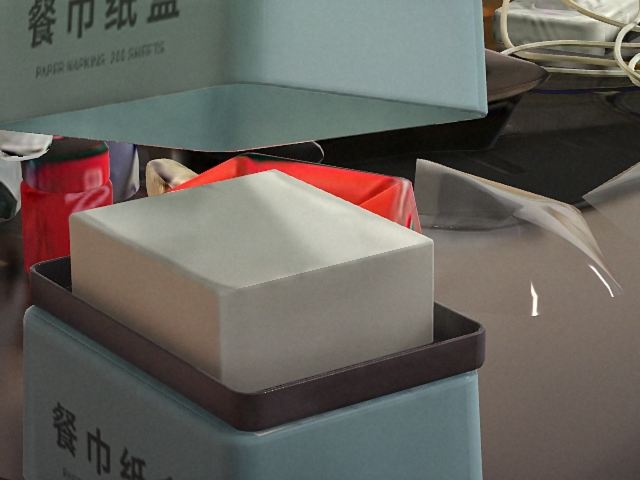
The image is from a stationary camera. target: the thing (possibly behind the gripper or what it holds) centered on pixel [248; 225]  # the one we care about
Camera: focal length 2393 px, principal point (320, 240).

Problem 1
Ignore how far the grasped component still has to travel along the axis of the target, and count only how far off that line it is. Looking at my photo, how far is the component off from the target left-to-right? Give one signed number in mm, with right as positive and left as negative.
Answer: -6.1 mm
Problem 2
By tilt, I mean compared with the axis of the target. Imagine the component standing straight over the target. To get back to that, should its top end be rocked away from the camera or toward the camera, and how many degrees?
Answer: Toward the camera, 24 degrees.
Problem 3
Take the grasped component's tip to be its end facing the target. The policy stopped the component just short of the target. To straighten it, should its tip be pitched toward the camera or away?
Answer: Its tip should be pitched away from the camera.
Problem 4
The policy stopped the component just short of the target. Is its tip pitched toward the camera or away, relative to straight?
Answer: Its tip is pitched toward the camera.
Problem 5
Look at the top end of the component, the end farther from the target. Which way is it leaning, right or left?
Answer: Right
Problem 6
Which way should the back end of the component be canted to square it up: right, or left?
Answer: It should be canted left.
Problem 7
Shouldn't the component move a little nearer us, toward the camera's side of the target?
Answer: No
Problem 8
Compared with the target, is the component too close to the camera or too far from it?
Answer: Too close
